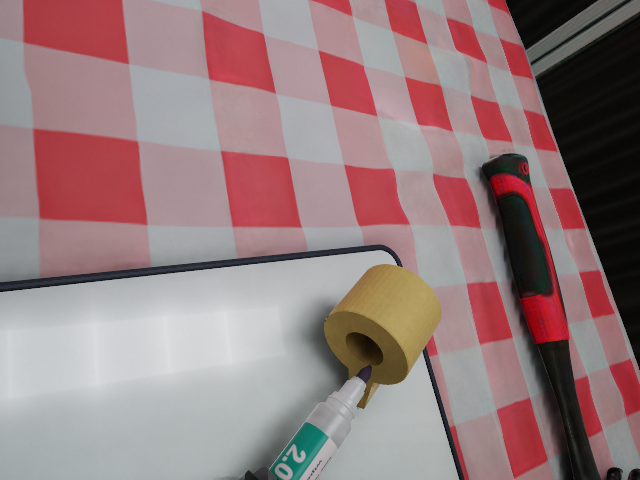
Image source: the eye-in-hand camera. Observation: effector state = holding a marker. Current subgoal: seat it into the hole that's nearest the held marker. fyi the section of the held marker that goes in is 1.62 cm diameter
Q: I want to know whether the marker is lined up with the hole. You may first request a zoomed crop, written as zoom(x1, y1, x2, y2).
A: zoom(250, 270, 460, 480)
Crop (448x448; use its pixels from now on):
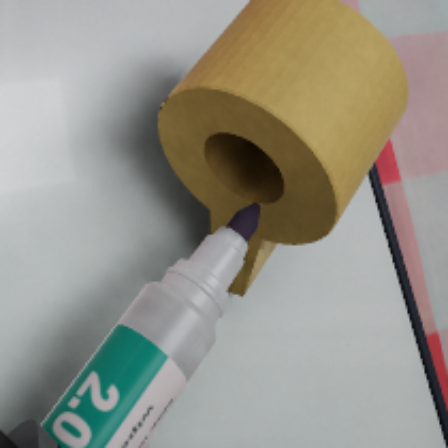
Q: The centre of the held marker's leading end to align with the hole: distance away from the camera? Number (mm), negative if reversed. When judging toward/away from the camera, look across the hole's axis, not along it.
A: -3
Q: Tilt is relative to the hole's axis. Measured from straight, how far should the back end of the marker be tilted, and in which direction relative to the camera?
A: 9°, toward the camera
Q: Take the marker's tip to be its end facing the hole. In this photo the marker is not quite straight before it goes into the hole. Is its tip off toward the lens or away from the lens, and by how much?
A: Toward the lens, 9°
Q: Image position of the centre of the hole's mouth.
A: (243, 168)
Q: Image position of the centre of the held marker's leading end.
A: (257, 204)
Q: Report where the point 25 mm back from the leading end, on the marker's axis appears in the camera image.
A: (185, 305)
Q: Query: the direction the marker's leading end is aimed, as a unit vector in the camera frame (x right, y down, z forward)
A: [0.59, -0.62, 0.51]
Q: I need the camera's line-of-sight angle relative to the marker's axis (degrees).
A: 67
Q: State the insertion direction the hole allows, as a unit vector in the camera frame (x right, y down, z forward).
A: [0.55, -0.53, 0.64]
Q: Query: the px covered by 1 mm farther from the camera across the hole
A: 2.8
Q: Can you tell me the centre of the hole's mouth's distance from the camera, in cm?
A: 21.0 cm
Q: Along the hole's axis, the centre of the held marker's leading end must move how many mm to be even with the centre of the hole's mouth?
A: 2 mm
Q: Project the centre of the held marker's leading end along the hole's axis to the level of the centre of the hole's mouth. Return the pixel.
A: (263, 196)
